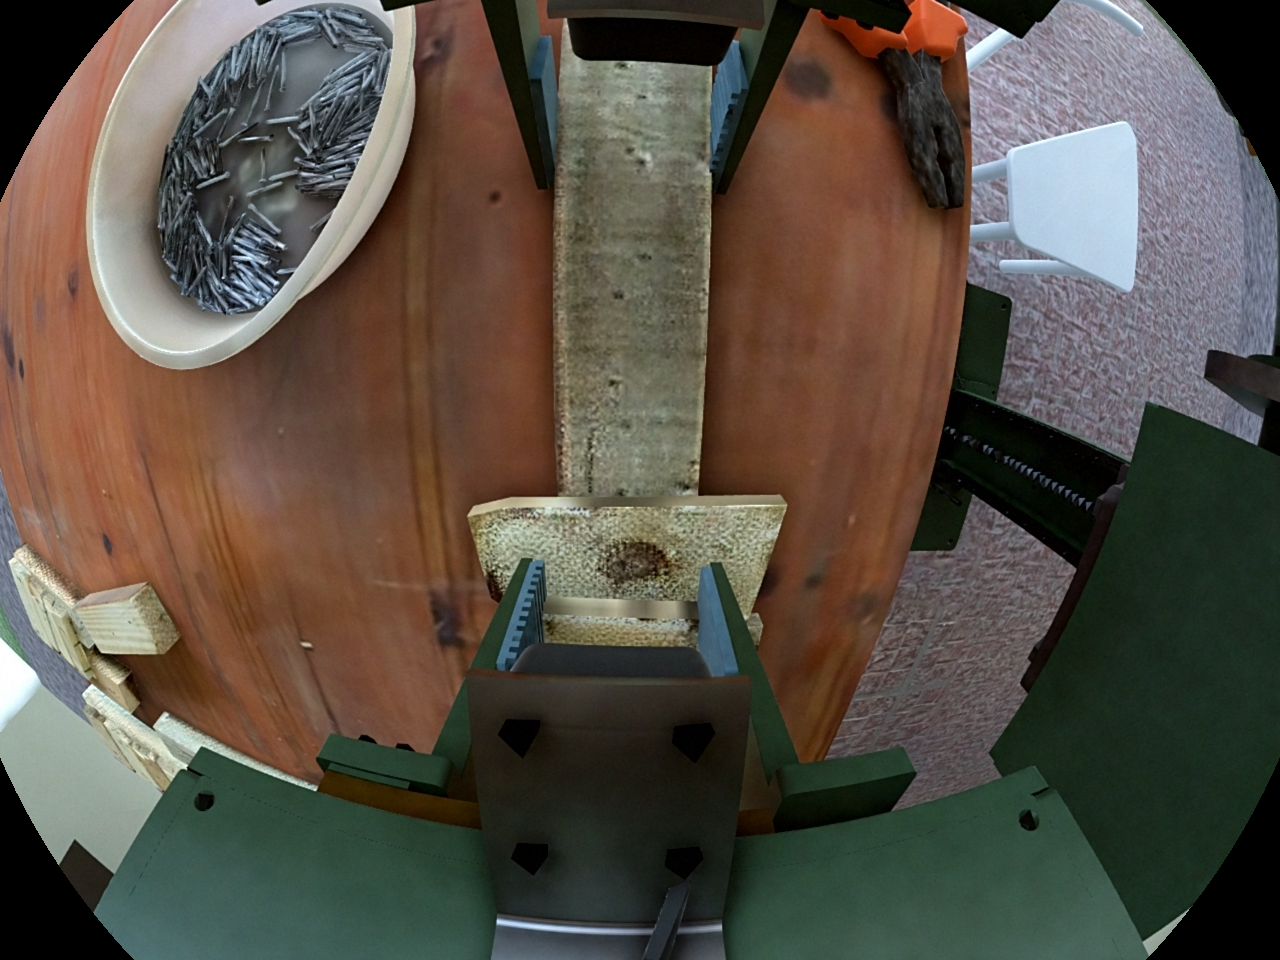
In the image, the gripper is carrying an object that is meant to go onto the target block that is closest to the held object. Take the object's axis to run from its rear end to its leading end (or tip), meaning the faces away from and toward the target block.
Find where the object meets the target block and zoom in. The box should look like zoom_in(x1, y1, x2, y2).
zoom_in(350, 300, 870, 820)
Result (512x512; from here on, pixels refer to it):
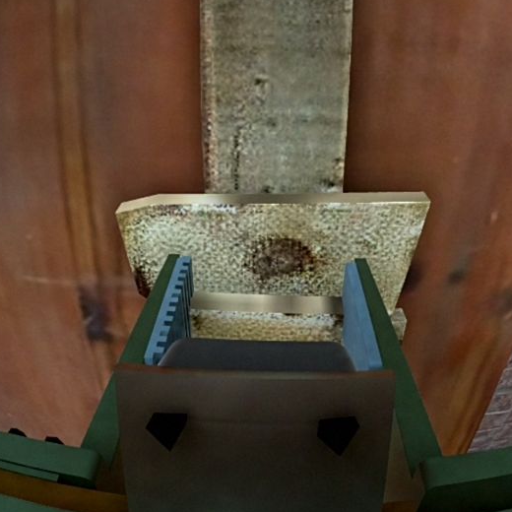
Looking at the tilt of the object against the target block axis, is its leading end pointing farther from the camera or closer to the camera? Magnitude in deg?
Closer, 5 degrees
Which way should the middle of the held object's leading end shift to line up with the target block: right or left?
Right
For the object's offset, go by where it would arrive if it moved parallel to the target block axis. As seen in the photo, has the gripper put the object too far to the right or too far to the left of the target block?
It has put it too far to the left.
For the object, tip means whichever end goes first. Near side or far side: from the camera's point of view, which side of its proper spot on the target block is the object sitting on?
Far side
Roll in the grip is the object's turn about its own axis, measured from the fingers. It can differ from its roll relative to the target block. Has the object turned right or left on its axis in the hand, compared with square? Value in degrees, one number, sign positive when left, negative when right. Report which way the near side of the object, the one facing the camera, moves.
-1
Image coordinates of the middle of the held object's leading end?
[265, 312]
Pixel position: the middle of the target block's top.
[273, 268]
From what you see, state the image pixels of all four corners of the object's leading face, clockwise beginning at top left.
[189, 290], [343, 295], [337, 331], [192, 326]
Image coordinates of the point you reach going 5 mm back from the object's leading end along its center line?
[265, 323]
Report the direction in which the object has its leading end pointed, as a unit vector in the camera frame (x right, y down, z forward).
[-0.02, -0.45, 0.90]
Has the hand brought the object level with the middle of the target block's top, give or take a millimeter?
No
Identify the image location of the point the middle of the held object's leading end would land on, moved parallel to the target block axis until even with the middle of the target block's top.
[265, 287]
